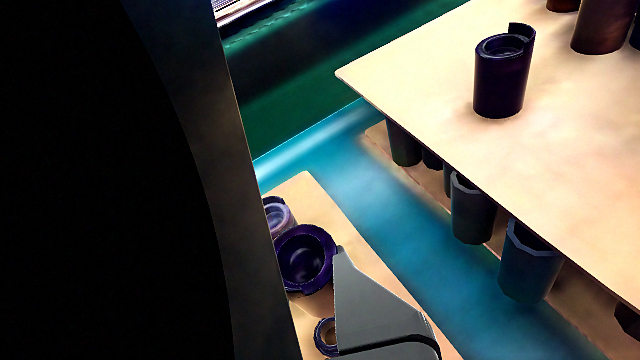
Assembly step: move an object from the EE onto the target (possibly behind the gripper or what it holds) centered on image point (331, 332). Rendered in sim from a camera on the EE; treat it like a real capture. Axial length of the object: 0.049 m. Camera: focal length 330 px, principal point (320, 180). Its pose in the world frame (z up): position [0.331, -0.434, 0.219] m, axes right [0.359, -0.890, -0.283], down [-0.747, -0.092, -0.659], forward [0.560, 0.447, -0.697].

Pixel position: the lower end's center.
(323, 286)
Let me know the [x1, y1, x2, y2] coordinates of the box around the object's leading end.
[295, 257, 353, 318]
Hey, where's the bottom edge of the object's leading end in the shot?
(325, 318)
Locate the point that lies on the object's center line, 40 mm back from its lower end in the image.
(302, 260)
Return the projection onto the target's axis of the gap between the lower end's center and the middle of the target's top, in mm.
51.5 mm
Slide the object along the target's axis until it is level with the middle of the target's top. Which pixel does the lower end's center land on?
(346, 322)
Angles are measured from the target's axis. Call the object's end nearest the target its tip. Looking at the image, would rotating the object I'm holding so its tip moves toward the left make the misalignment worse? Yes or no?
Yes
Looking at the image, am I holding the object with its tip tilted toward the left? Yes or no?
Yes
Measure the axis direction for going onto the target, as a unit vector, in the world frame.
[0.00, 0.00, -1.00]
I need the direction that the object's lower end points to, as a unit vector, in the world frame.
[0.14, 0.11, -0.98]
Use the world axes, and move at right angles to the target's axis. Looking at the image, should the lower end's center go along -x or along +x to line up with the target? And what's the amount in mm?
-x, 8.3 mm
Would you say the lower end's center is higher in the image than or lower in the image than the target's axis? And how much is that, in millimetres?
Higher, 4.8 mm
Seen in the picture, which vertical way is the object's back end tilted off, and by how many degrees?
Down, 10.2°
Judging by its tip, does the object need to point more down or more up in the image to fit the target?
down
